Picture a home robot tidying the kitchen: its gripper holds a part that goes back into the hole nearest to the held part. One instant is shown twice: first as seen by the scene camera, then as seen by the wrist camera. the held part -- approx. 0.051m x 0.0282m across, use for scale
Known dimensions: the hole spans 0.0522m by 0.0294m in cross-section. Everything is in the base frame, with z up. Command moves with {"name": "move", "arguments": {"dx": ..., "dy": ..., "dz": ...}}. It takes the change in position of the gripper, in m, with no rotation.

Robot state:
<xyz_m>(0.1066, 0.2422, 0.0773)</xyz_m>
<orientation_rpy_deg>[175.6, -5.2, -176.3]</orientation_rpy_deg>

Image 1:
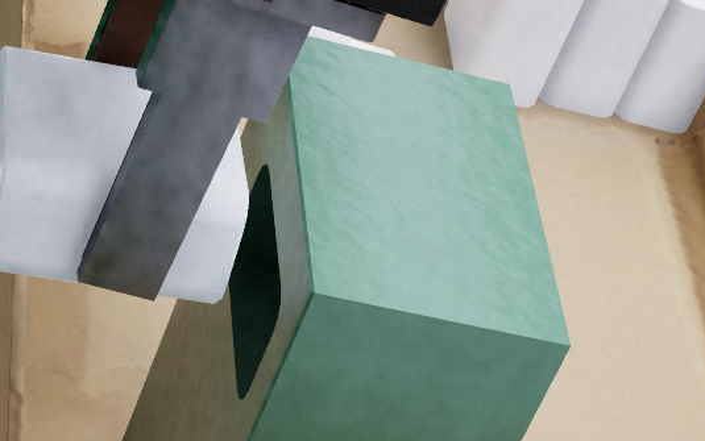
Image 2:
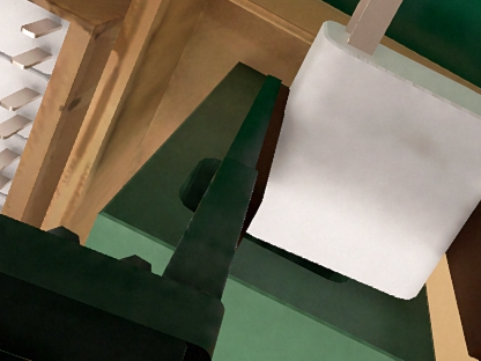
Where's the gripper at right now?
(0.1066, 0.2422, 0.0773)
